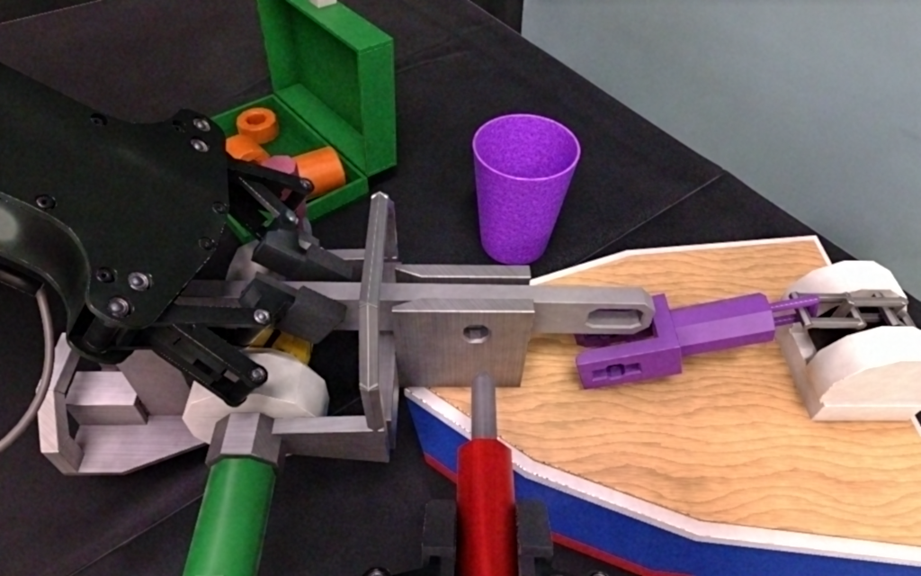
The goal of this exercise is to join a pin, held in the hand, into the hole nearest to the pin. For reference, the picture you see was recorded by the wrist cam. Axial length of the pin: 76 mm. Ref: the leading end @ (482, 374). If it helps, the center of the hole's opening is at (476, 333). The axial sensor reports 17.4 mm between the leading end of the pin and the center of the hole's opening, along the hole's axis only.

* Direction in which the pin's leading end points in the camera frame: [0.02, -0.62, 0.78]
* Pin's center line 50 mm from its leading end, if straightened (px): (488, 520)
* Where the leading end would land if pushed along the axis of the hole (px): (481, 333)
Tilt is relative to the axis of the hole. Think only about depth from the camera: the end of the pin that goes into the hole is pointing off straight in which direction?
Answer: Away from the camera
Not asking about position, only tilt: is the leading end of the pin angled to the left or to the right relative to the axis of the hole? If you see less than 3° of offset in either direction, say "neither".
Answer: neither
